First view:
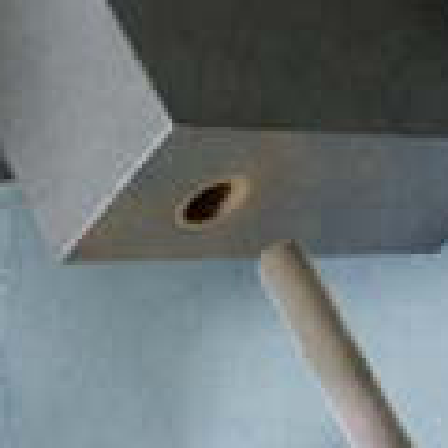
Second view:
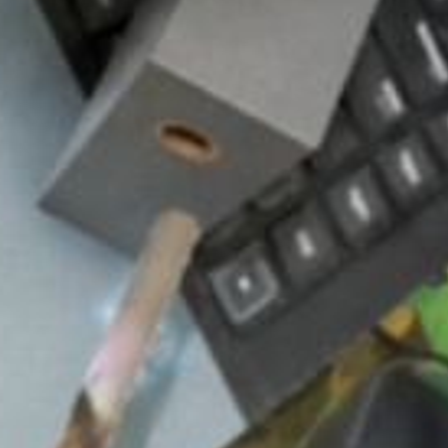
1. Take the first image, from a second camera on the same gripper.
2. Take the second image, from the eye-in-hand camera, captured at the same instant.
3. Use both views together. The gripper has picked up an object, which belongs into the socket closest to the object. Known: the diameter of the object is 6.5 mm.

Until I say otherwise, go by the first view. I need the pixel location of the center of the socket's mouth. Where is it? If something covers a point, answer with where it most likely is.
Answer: (213, 202)
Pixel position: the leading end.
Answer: (277, 251)
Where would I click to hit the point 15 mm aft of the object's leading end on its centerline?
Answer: (331, 351)
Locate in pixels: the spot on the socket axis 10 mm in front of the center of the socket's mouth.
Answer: (246, 264)
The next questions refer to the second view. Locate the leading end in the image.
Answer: (181, 218)
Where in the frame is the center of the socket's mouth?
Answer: (186, 141)
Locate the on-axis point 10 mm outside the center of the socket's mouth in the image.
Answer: (161, 194)
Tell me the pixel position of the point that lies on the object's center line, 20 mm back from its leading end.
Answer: (130, 333)
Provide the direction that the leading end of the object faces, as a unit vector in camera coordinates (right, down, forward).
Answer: [0.42, -0.78, 0.46]
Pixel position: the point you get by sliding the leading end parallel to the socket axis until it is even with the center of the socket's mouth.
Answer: (209, 157)
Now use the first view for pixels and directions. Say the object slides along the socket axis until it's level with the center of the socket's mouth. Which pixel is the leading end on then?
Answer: (237, 180)
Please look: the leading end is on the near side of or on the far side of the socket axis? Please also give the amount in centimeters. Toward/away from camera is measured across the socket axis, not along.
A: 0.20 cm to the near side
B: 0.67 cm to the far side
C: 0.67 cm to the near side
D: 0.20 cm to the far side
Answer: A
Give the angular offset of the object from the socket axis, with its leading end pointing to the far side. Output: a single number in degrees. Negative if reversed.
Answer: 1
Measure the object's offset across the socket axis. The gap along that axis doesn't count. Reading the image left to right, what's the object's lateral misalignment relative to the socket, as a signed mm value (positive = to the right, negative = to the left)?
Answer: +4.1 mm
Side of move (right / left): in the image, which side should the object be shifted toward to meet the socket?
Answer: Left
